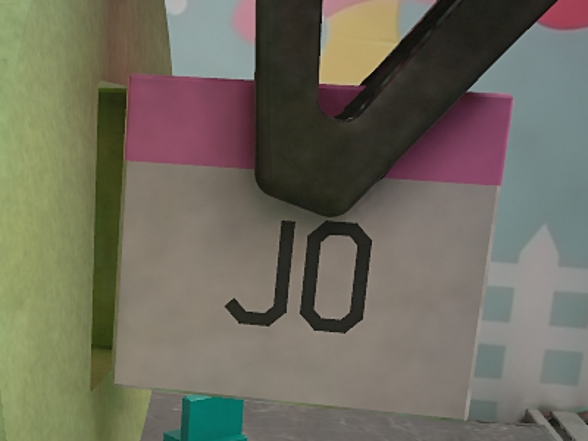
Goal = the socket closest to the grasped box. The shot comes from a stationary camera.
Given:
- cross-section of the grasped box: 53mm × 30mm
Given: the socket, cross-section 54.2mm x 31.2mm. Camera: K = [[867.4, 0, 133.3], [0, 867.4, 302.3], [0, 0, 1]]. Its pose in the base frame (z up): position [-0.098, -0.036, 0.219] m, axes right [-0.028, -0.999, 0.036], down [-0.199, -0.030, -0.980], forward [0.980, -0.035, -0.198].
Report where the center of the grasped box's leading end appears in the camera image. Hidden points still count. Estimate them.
[131, 226]
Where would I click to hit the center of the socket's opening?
[116, 232]
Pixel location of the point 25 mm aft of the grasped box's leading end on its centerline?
[268, 237]
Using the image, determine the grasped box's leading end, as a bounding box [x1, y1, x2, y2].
[109, 72, 151, 387]
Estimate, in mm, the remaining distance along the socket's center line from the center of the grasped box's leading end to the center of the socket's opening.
4 mm
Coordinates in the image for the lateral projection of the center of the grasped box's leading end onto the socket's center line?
[135, 233]
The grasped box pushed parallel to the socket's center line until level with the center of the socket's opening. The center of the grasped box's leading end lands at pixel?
[112, 225]
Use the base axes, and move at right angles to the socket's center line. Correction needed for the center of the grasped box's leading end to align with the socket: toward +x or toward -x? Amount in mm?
+x, 3 mm
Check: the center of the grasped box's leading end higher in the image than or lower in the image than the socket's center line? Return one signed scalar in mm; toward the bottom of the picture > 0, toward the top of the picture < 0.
-1
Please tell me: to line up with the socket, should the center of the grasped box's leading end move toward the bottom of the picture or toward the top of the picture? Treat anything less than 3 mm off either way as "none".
none
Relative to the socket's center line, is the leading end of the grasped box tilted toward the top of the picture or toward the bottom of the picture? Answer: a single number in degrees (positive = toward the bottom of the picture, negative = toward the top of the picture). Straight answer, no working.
-1
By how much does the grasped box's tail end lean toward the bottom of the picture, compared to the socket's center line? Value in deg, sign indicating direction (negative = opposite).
+1
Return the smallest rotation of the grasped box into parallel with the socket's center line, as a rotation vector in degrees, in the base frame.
[-1, 0, -4]
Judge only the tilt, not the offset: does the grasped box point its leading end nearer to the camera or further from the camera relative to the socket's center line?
Nearer
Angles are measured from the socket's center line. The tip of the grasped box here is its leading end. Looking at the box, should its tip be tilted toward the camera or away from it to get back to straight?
away
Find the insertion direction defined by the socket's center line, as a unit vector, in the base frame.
[0.25, 0.97, 0.00]
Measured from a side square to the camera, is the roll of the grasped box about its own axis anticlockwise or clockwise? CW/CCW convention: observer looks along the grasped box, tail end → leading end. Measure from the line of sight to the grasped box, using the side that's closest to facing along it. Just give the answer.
Anticlockwise
